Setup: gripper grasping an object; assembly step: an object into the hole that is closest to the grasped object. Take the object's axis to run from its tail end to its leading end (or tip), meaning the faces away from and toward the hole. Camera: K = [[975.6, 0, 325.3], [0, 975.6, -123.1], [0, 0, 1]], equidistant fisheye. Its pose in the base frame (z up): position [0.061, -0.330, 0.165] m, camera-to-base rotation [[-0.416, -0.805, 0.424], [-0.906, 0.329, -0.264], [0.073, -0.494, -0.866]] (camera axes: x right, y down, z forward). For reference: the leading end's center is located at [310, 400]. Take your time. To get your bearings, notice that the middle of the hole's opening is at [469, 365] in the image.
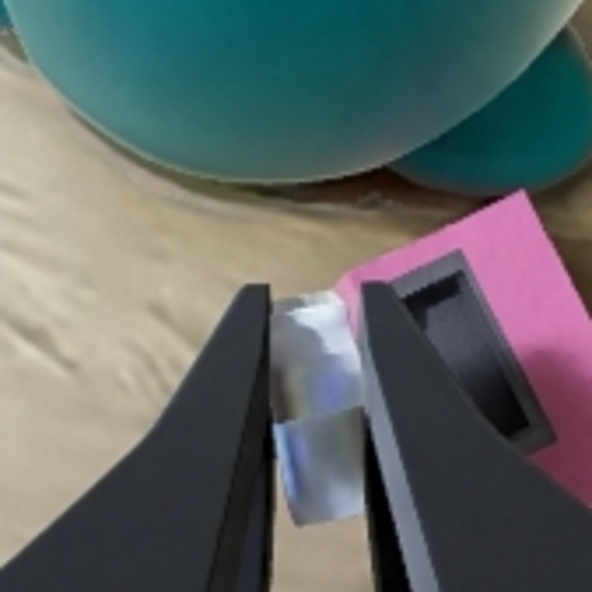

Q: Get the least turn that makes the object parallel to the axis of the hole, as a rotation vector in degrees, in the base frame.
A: [2, 18, 0]
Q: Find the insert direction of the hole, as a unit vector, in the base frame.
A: [0.00, 0.00, -1.00]
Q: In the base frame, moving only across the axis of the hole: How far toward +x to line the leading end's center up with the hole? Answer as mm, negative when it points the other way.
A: -6.3
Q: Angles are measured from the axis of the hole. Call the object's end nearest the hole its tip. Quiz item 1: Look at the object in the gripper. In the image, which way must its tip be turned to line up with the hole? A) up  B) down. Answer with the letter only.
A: B
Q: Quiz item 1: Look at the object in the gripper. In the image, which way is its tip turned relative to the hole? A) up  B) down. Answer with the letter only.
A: A
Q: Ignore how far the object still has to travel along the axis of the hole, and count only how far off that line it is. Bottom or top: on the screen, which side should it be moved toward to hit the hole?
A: top
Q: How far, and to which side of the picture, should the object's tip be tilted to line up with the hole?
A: 5° to the right
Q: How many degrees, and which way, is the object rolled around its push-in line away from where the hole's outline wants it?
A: 13° clockwise.
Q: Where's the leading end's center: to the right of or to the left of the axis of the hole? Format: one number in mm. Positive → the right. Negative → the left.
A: -24.4
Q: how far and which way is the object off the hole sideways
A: 24.4 mm left
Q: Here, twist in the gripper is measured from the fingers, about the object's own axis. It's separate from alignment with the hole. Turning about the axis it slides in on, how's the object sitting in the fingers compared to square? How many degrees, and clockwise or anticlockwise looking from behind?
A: 8 degrees anticlockwise
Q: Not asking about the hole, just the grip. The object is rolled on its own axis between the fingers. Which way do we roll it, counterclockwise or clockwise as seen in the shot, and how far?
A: Clockwise, 8°
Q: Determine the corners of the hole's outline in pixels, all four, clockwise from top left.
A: [394, 300], [462, 268], [542, 426], [475, 462]
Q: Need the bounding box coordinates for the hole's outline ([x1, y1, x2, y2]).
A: [394, 268, 542, 462]
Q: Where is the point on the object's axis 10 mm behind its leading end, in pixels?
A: [325, 428]
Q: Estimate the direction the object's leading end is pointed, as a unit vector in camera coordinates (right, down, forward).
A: [-0.16, 0.22, 0.96]
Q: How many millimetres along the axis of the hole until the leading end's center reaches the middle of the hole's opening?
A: Hard to tell when looking along the axis: roughly 14 to 30 mm. A side view would settle it.
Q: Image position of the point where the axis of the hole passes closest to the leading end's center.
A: [517, 359]
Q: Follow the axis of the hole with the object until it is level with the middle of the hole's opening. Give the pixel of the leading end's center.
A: [299, 397]
